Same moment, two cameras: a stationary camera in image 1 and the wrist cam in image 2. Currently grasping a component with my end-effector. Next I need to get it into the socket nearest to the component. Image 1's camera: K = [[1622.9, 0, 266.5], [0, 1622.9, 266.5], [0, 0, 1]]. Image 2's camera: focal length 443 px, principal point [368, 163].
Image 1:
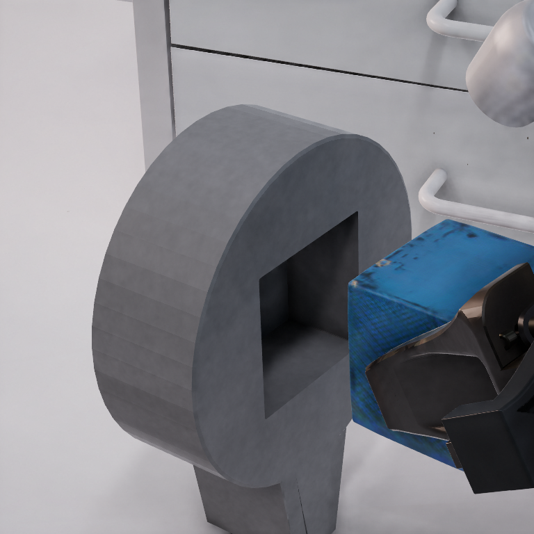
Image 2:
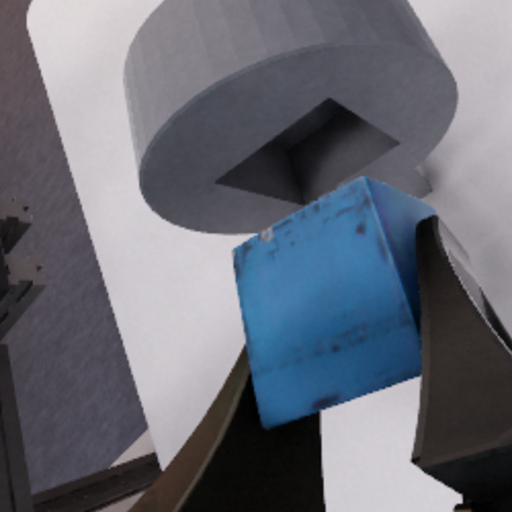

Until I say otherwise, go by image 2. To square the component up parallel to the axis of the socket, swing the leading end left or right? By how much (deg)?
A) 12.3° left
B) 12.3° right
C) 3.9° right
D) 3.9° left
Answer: D

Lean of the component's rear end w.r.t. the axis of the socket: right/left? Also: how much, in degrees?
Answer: left, 3.9°

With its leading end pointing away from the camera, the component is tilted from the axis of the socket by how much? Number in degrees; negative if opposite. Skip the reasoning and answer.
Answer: -0.4

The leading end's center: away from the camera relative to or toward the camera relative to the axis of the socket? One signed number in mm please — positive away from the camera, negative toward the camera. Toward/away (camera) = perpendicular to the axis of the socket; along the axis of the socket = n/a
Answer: -8.1
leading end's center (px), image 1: [398, 318]
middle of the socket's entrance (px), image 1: [311, 314]
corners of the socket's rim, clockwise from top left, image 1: [258, 279], [358, 210], [359, 345], [265, 420]
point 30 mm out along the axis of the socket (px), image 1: [390, 343]
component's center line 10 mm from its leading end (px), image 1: [424, 328]
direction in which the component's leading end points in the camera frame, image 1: [-0.75, -0.29, 0.59]
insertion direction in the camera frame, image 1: [-0.79, -0.28, 0.54]
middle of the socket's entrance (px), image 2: [314, 161]
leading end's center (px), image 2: [340, 225]
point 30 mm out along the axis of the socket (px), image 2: [341, 232]
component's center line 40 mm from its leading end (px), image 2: [377, 351]
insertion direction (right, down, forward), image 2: [-0.36, -0.82, 0.44]
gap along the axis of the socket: 30.2 mm
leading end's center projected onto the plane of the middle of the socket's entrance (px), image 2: [312, 150]
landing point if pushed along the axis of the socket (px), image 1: [319, 289]
